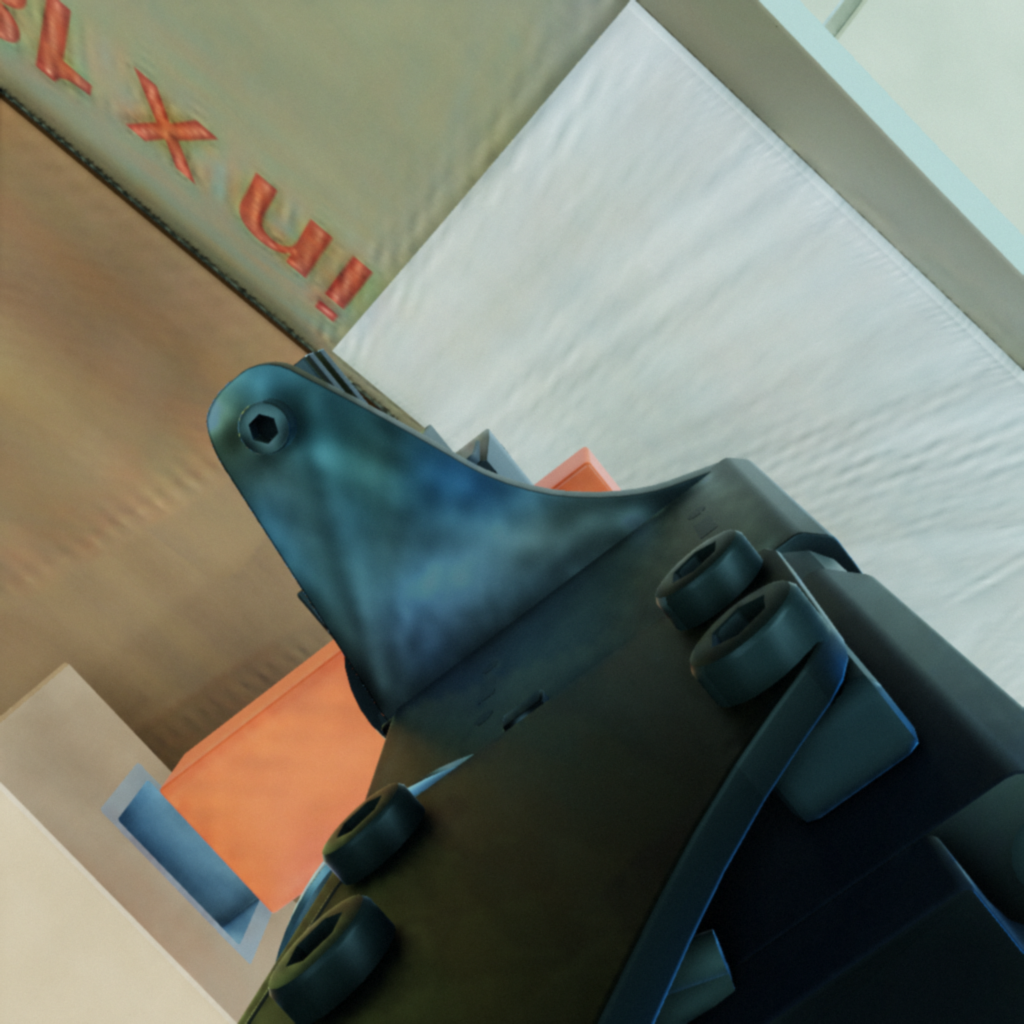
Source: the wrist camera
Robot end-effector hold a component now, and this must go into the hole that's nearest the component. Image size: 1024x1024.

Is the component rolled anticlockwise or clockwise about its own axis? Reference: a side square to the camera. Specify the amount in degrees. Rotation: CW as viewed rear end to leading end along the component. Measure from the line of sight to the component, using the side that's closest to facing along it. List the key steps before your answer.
Across its leading end, its midline runs from (170, 772) to (281, 893)
Square to the camera, that would run from (178, 765) to (275, 902)
So it's rolled about 14° anticlockwise
=> 14 deg anticlockwise
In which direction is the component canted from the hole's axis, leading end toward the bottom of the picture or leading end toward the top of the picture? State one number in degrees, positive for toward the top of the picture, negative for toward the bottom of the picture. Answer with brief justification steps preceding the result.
Leading end at (226, 833)
20 mm back along its center line: (316, 766)
If it were straight, that would be at (315, 763)
The difference has a component of 3.1 px toward the bottom of the picture
At about 6.08 px/mm, that's 3.1 / 6.08 = 0.5 mm
Its rear end leans asin(0.5 / 20) = 1° that way, so its leading end points toward the top of the picture
=> +1
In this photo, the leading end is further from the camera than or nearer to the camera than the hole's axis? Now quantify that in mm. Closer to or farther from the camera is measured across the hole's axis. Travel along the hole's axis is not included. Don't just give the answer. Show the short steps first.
Leading end at (226, 833), hole at (192, 860)
Gap along the axis ≈ 10.6 mm
Pushed straight in, it lands at (181, 869)
Its miss has a component of 14.6 px nearer to the camera
Scale that way ≈ 3.29 px/mm
Offset = 14.6 / 3.29 = 4.4 mm
=> 4.4 mm nearer
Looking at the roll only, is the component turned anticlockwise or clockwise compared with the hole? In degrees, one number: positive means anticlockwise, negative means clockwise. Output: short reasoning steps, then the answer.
Across its leading end, its midline runs from (170, 772) to (281, 893)
Matched to the hole, that would run from (170, 771) to (281, 893)
So it's rolled about 1° anticlockwise
=> +1
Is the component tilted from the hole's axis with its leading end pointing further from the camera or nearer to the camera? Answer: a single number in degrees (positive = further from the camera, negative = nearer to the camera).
+1
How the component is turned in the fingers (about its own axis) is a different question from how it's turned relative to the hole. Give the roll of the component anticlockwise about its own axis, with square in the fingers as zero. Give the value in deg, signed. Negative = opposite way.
+1
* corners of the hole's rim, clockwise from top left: (147, 779), (260, 897), (239, 945), (117, 819)
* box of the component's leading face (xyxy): [156, 754, 290, 915]
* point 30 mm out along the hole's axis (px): (321, 758)
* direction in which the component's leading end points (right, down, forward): [-0.78, 0.60, 0.17]
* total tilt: 2 deg
